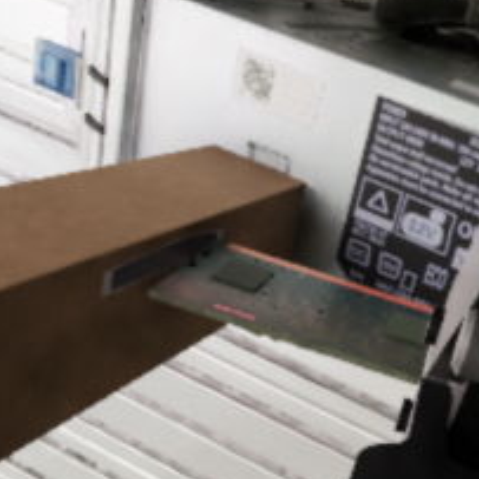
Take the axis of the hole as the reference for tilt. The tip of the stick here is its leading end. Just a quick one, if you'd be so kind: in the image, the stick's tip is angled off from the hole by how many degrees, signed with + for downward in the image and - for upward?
+6°
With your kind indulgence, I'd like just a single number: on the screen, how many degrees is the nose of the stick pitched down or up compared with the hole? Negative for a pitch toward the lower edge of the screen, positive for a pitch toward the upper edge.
-6°
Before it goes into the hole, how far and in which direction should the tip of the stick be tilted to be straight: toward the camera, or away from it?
8° away from the camera
